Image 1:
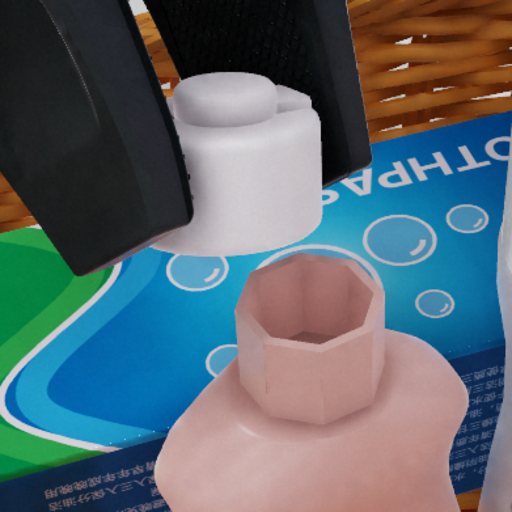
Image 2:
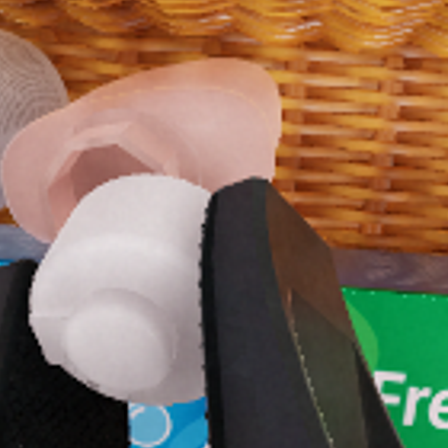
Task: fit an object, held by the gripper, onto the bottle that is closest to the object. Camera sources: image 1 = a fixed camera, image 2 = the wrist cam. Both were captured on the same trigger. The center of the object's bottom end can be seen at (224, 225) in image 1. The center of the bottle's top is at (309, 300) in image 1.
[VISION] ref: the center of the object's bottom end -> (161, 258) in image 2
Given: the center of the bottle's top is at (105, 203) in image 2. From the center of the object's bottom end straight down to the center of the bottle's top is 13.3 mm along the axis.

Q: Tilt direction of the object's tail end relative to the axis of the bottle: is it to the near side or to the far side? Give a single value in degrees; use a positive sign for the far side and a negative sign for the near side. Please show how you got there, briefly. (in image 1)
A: If it were straight, the object would be seen about 51° from end-on
It's seen about 71° from end-on
Its tail end leans 71 - 51 = 20° to the far side, so its leading end points to the near side
Answer: +20

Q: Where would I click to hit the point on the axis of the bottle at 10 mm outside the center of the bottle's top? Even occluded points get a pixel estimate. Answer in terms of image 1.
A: (307, 243)

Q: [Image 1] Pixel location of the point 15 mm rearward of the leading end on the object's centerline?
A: (218, 111)

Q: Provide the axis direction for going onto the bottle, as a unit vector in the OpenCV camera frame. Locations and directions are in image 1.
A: [0.02, 0.71, 0.70]

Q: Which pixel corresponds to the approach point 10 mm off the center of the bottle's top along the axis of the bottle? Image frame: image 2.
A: (90, 220)

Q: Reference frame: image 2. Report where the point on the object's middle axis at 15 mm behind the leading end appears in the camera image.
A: (130, 334)

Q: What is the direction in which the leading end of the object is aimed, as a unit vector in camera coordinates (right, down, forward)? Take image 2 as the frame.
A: [0.27, -0.60, 0.75]

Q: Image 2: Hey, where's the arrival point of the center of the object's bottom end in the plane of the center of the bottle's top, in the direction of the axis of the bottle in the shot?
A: (173, 231)

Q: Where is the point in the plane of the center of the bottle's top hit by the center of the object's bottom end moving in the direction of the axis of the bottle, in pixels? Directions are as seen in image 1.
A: (229, 302)

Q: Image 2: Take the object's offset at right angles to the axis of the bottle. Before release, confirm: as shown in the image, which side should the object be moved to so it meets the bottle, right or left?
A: Left

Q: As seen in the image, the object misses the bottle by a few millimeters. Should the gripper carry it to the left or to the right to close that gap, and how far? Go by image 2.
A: To the left, 10.0 mm
